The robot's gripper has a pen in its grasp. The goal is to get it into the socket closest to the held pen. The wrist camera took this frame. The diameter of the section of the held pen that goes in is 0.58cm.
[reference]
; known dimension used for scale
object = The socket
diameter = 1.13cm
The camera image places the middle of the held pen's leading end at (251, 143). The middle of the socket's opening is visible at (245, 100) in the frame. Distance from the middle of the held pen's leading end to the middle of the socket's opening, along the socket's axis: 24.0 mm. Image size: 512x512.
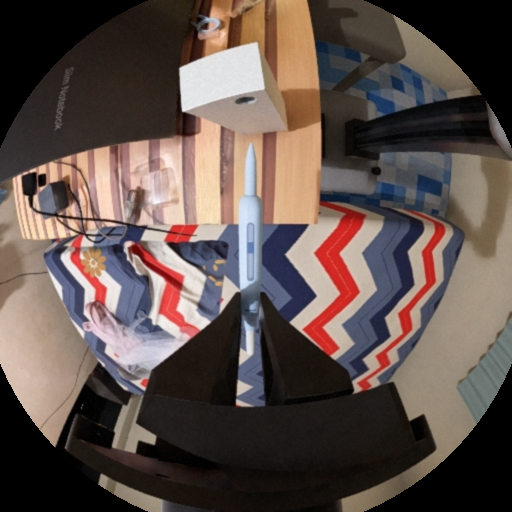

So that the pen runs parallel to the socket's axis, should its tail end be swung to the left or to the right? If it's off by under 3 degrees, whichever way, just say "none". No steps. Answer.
right

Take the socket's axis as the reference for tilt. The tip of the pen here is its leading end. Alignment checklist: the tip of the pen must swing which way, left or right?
left

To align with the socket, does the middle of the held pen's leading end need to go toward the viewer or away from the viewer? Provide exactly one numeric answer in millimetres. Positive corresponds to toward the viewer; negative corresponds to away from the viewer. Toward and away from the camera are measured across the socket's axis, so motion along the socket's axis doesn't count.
0

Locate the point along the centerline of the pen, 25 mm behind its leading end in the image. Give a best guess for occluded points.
(250, 191)

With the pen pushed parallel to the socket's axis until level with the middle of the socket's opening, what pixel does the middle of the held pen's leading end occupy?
(246, 100)

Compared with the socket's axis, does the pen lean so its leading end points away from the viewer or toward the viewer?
away

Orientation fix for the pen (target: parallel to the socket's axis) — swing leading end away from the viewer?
no

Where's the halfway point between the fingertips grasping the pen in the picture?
(250, 299)
